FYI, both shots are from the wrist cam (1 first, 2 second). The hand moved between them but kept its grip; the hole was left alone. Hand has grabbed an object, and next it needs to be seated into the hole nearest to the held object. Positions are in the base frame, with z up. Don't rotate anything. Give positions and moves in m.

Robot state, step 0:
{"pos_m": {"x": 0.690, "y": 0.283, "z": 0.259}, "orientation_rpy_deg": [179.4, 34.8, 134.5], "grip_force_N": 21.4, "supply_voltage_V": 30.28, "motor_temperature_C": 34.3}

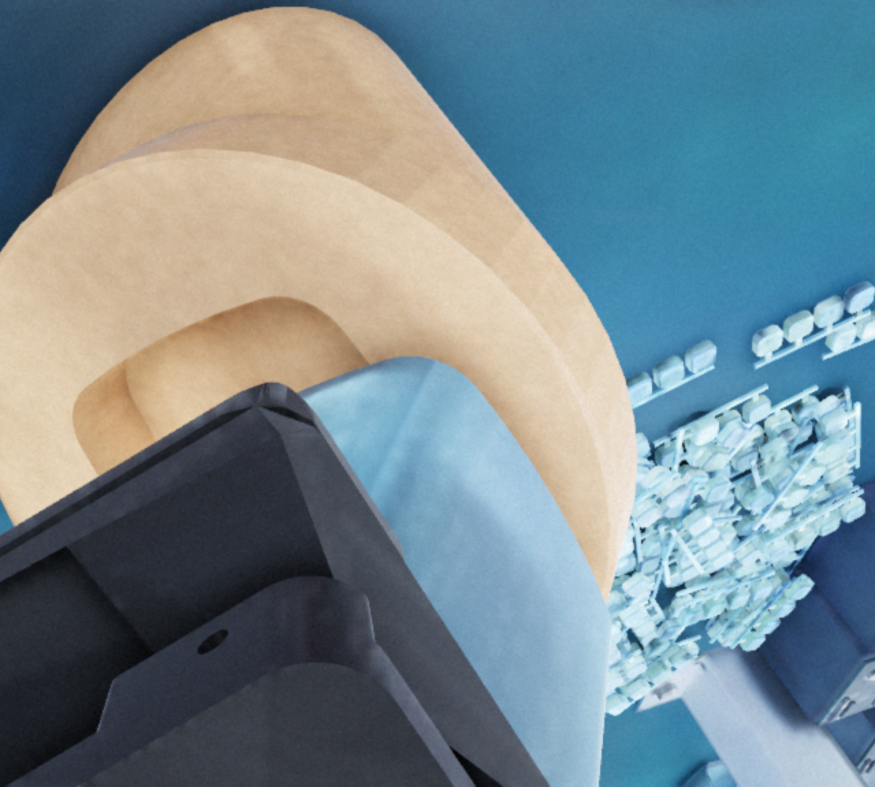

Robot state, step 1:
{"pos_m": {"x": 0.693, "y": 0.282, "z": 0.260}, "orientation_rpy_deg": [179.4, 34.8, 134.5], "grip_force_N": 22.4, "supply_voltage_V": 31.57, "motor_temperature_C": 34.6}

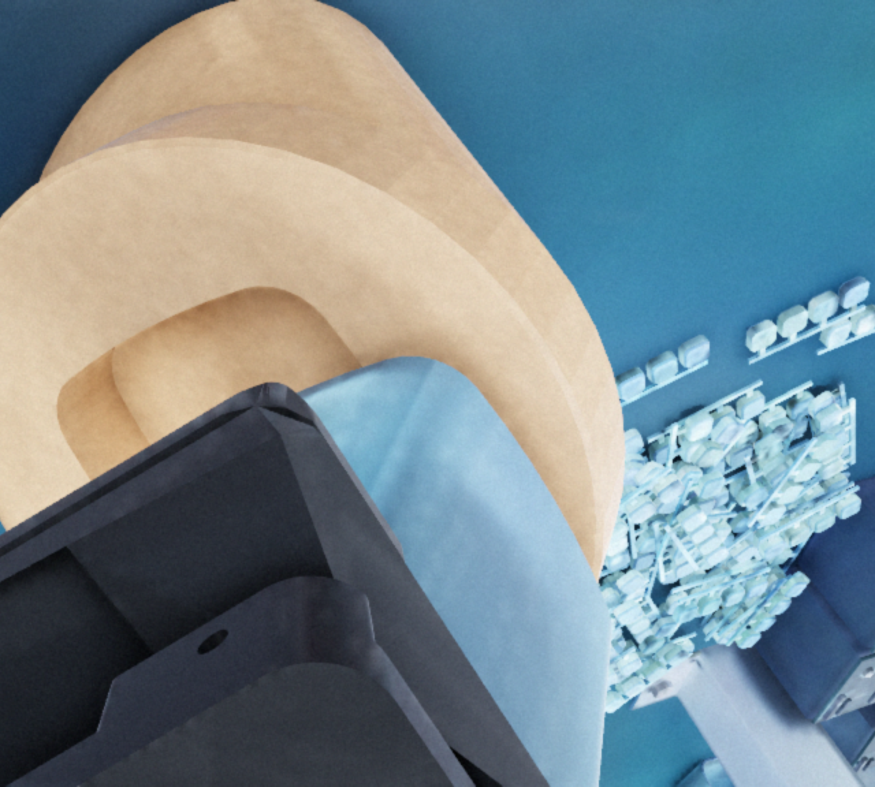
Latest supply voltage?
31.57 V

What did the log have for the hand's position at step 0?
{"x": 0.690, "y": 0.283, "z": 0.259}
